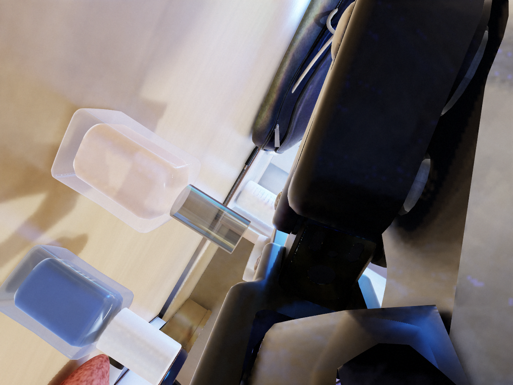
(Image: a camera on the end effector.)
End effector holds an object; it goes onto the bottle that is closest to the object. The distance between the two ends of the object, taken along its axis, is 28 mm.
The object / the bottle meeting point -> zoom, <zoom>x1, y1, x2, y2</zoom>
<zoom>200, 210, 300, 310</zoom>
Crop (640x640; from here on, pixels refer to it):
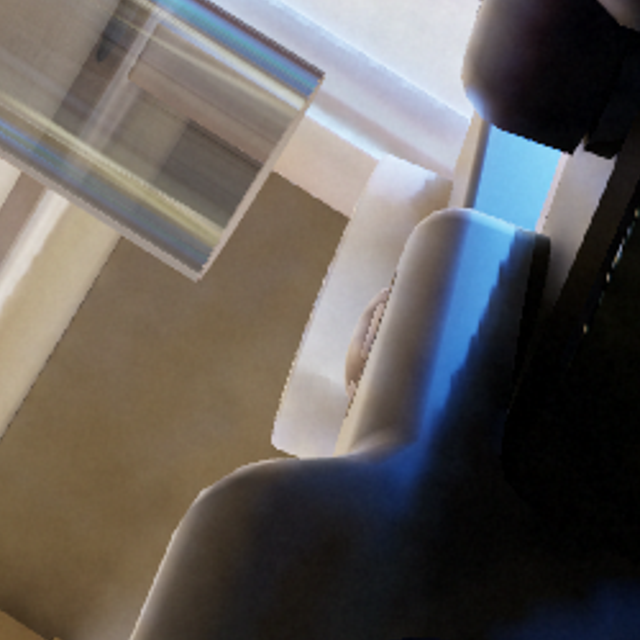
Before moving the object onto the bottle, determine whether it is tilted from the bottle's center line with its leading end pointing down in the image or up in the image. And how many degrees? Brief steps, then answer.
Leading end at (329, 298)
10 mm back along its center line: (497, 366)
If it were straight, that would be at (482, 394)
The difference has a component of 32.3 px up in the image
At about 18.32 px/mm, that's 32.3 / 18.32 = 1.8 mm
Its back end leans asin(1.8 / 10) = 10° that way, so its leading end points down in the image
Final answer: down, 10 degrees
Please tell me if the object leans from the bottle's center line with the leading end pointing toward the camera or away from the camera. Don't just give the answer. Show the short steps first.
If it were straight, the object would be seen about 91° from end-on
It's seen about 86° from end-on
Its back end leans 91 - 86 = 5° toward the camera, so its leading end points away from the camera
Final answer: away
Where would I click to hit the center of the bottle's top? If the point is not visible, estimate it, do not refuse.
(263, 177)
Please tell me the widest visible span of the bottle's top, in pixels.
245 px
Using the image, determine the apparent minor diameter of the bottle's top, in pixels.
8 px
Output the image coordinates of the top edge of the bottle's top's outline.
(328, 72)
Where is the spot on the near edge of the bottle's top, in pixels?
(260, 173)
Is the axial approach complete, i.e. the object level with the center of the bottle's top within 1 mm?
no
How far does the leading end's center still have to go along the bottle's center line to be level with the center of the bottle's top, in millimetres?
6.6 mm
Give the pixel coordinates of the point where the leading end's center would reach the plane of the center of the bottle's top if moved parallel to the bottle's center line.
(230, 235)
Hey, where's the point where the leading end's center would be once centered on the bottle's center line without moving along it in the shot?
(366, 242)
